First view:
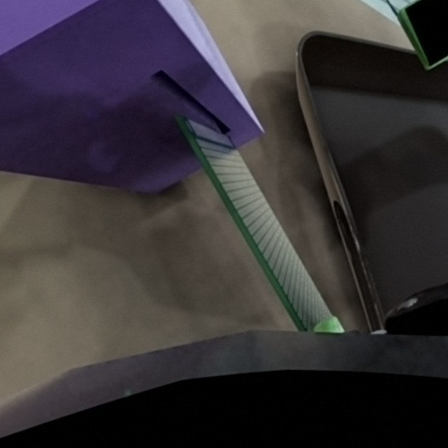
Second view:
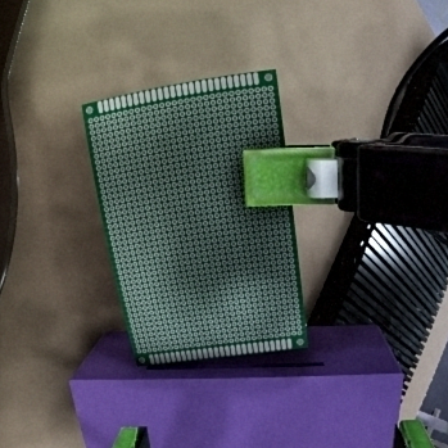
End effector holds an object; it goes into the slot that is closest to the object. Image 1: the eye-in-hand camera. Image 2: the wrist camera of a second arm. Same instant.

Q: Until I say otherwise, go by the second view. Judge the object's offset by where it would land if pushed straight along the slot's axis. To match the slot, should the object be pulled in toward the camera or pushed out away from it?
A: Pulled in

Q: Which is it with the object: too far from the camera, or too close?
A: Too far from the camera, 1.9 mm.

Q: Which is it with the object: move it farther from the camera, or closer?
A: Move it closer to the camera, 1.9 mm.

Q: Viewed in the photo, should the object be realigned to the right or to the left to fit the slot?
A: Right

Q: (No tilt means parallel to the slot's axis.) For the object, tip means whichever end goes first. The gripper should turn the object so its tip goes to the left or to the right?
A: So the tip goes to the left.

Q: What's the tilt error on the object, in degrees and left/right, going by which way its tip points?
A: 5.7° right
